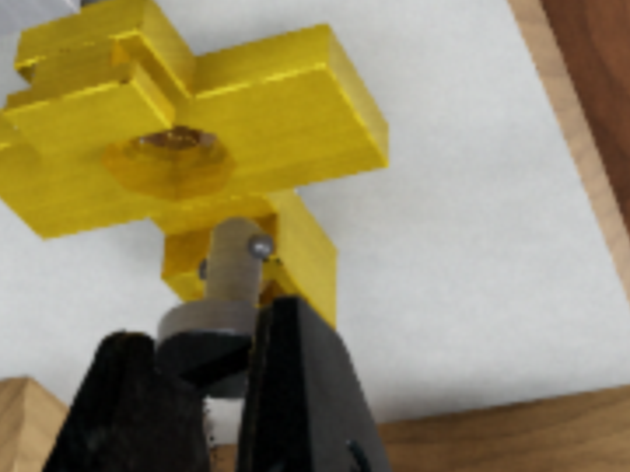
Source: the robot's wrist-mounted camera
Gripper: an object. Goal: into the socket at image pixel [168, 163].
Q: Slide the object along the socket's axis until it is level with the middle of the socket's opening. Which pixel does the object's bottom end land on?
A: (244, 154)

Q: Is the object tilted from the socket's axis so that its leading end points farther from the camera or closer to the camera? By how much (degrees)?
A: Farther, 3 degrees

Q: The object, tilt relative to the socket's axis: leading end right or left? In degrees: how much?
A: Right, 2 degrees

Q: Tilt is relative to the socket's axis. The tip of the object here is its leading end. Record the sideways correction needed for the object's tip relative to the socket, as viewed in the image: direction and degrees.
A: Left, 2°

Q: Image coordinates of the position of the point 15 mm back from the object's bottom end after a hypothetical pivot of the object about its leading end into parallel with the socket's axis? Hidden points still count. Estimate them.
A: (230, 345)

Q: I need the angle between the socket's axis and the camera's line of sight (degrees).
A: 55 degrees

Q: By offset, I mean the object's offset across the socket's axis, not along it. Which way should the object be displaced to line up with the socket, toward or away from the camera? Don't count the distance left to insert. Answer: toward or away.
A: away

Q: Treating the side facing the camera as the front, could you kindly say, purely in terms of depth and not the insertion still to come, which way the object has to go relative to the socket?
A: Toward the back

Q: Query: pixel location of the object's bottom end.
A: (239, 226)

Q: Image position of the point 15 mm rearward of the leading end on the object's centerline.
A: (225, 340)

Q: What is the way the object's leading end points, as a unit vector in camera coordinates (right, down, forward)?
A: [0.09, -0.78, 0.62]
